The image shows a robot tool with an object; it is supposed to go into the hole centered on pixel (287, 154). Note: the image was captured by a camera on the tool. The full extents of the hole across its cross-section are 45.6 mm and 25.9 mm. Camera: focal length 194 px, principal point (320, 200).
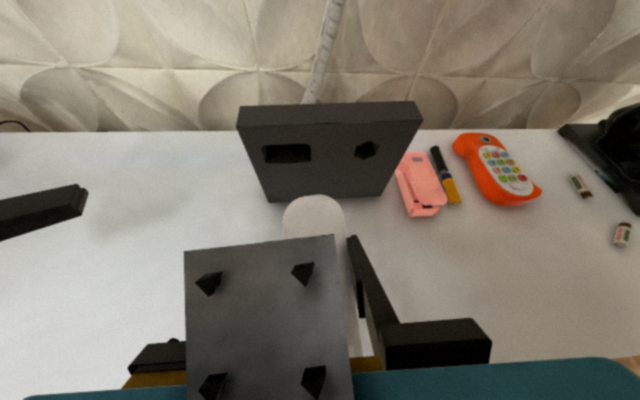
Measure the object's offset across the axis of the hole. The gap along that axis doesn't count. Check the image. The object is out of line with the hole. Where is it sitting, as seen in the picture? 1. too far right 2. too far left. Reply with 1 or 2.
1
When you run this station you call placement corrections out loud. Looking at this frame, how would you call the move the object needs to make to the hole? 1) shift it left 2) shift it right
1
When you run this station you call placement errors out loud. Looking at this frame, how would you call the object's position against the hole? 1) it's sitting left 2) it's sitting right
2
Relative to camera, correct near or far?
Far
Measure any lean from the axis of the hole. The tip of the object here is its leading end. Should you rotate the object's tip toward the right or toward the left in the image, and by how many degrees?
Toward the right, 3.1°
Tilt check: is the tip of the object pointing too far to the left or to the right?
left
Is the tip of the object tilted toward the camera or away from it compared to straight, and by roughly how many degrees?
Toward the camera, 15.2°
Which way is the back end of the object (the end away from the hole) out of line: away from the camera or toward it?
Away from the camera
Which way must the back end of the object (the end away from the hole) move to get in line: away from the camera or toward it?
Toward it
